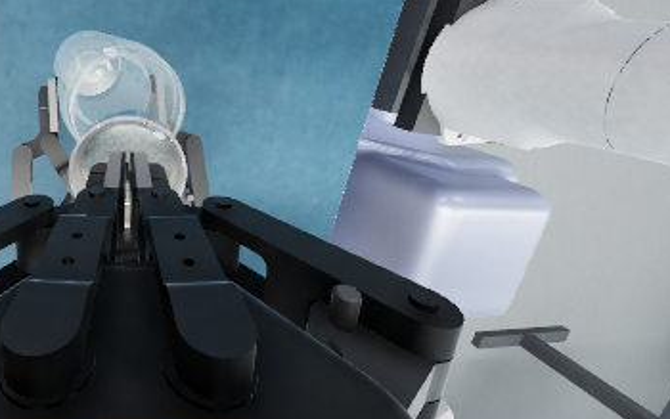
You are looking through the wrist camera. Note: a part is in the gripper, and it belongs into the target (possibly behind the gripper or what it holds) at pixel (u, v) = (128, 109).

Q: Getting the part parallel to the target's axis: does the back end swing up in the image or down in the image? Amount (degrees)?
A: Down, 1°
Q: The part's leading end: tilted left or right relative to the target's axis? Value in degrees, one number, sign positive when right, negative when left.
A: 12
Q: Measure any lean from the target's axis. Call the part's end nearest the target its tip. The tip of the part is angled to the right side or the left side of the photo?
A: It is angled to the right side.
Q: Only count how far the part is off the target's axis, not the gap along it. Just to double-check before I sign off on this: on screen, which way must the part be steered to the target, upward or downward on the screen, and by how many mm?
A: Upward, 19 mm
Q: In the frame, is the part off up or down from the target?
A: down
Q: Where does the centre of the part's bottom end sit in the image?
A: x=127, y=156
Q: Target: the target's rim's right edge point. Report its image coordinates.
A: x=179, y=107
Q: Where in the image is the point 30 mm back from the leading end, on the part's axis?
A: x=127, y=182
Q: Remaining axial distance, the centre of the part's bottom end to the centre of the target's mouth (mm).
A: Can't tell exactly from this far: about 5 to 25 mm. A closer look would help.
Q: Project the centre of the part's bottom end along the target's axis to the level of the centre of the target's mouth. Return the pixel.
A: x=121, y=146
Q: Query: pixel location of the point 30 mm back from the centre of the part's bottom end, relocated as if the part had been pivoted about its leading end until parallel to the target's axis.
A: x=142, y=183
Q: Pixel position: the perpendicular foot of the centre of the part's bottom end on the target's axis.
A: x=135, y=117
